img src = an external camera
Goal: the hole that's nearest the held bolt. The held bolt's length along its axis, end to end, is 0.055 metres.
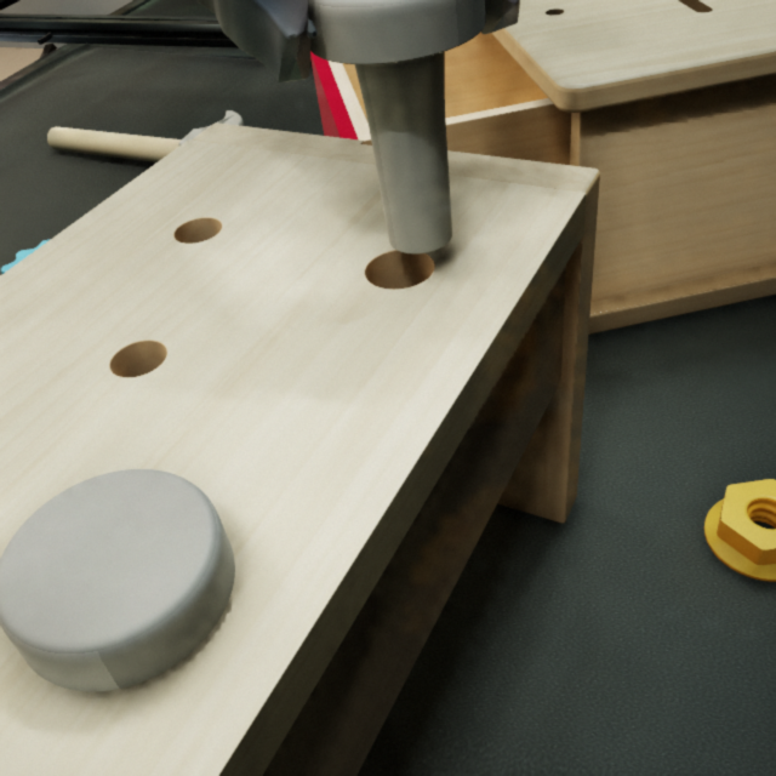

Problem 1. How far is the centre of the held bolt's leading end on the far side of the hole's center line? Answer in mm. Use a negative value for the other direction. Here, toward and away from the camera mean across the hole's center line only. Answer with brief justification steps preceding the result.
Lower end at (420, 238), hole at (399, 268)
Gap along the axis ≈ 5.8 mm
Pushed straight in, it lands at (423, 259)
Its miss has a component of 6.2 px to the far side
Scale that way ≈ 2.4 px/mm
Offset = 6.2 / 2.4 = 2.6 mm
Final answer: 2.6

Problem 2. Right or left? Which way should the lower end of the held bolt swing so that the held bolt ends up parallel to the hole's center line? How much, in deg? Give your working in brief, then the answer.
Lower end at (420, 238)
50 mm back along its center line: (393, 4)
If it were straight, that would be at (397, 5)
The difference has a component of 3.6 px left
At about 5.38 px/mm, that's 3.6 / 5.38 = 0.7 mm
Its upper end leans asin(0.7 / 50) = 1° that way, so its lower end points right
Final answer: 1° left

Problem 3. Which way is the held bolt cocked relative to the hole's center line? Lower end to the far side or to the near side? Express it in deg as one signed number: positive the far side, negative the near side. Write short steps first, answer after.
Lower end at (420, 238)
50 mm back along its center line: (393, 4)
If it were straight, that would be at (397, 5)
The difference has a component of 1.9 px to the far side
At about 1.69 px/mm, that's 1.9 / 1.69 = 1.1 mm
Its upper end leans asin(1.1 / 50) = 1° that way, so its lower end points to the near side
Final answer: -1
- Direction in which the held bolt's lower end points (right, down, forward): [0.13, 0.75, 0.64]
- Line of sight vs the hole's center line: 57°
